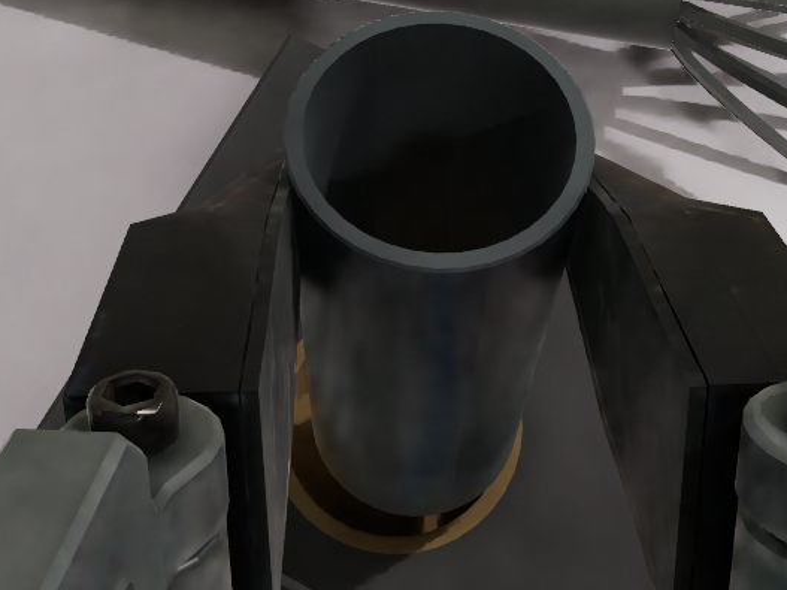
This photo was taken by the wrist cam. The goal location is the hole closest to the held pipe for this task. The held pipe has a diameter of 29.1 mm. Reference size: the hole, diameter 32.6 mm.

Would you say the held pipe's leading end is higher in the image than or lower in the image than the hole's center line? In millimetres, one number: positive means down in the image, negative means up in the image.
0.4

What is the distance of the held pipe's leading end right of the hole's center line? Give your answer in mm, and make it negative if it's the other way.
2.6

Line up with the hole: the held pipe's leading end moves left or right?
Left

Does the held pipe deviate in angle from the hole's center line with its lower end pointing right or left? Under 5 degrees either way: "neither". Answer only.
neither

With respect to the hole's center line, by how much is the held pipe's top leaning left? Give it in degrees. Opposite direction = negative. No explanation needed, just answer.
0

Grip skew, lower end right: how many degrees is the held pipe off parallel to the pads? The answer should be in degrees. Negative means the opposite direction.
-1

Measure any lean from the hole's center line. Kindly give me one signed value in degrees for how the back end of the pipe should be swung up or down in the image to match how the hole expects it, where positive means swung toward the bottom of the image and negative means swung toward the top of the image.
+8°

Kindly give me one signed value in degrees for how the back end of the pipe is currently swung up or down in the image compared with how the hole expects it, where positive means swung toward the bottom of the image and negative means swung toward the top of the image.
-8°
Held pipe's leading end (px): (414, 414)
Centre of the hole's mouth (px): (395, 421)
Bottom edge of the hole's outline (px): (395, 537)
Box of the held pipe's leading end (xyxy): [312, 321, 516, 516]
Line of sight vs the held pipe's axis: 21 degrees

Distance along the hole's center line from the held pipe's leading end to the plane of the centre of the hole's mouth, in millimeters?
Can't tell exactly from nearly end-on: about 0 to 16 mm. A look from the side would help.
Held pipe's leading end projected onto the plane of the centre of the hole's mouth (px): (413, 424)
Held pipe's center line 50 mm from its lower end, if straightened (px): (432, 309)
